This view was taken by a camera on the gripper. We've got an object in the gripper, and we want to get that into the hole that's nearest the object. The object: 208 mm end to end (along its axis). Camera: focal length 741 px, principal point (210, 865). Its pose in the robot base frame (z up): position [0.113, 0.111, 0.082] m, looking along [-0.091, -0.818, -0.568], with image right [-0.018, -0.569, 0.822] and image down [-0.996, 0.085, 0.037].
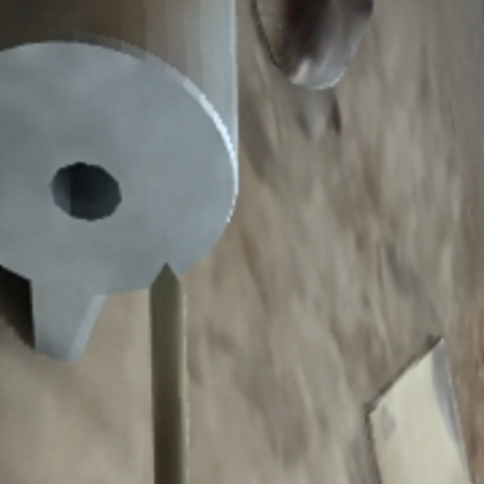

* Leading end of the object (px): (166, 261)
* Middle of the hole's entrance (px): (86, 193)
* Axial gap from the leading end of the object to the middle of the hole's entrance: 5.1 mm
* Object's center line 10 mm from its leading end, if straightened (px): (168, 360)
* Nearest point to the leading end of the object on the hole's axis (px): (87, 246)
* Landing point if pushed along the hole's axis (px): (165, 209)

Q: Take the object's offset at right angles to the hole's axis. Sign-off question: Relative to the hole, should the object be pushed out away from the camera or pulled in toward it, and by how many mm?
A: In toward the camera, 1.6 mm

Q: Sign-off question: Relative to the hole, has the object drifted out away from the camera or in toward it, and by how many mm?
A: Out away from the camera, 1.6 mm

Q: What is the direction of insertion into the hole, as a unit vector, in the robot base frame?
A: [1.00, 0.00, 0.00]

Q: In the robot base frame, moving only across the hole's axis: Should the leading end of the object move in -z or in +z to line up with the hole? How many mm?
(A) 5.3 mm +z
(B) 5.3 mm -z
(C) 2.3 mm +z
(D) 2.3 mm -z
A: B

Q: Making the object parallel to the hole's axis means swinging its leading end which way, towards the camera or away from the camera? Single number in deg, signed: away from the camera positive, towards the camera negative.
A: 1.1

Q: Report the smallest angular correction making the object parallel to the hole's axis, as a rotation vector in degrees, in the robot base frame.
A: [0, 1, -1]

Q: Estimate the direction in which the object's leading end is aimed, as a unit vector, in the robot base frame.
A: [1.00, 0.02, 0.01]
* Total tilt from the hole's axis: 1.1 deg
